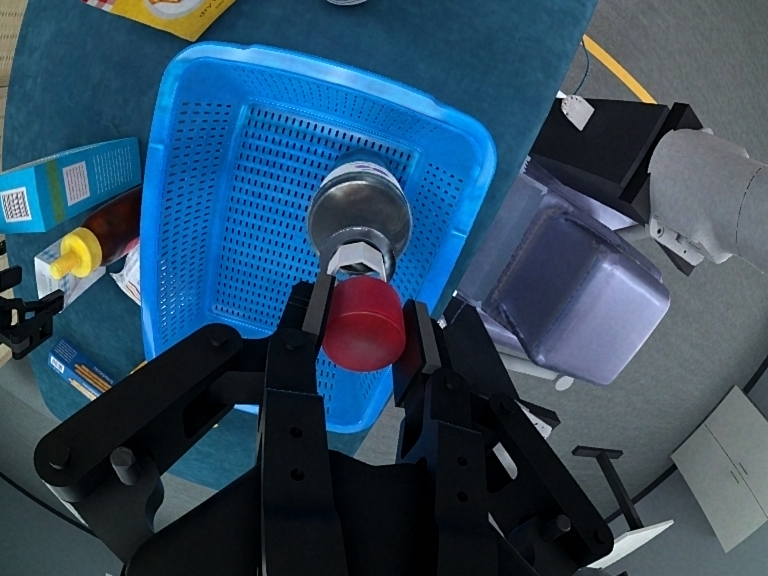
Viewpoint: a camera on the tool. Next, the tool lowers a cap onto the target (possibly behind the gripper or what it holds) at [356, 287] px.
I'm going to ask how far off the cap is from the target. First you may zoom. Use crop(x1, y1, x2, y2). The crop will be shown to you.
crop(290, 250, 430, 390)
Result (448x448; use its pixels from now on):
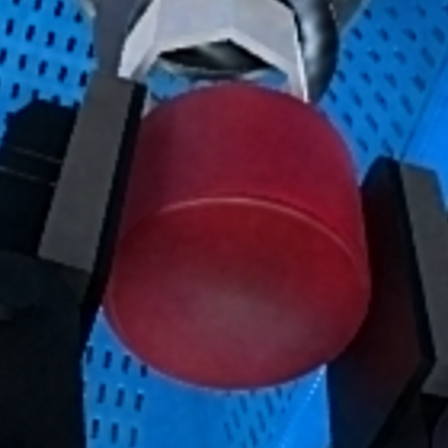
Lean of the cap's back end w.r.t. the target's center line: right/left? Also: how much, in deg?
left, 1°
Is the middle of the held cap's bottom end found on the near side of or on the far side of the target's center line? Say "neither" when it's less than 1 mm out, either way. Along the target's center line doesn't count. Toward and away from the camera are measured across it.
far side
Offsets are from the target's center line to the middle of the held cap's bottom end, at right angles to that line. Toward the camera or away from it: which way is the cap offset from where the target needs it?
Away
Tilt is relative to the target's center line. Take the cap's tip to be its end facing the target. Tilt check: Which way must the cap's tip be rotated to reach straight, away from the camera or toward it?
The tip must be rotated 4° away from the camera.
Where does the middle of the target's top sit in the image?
(212, 118)
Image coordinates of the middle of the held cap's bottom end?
(235, 188)
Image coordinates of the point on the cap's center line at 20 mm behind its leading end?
(233, 298)
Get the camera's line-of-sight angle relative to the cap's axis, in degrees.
36°
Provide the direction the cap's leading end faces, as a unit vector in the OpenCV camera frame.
[-0.04, -0.54, 0.84]
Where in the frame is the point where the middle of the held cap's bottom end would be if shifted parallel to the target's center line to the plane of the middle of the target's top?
(235, 172)
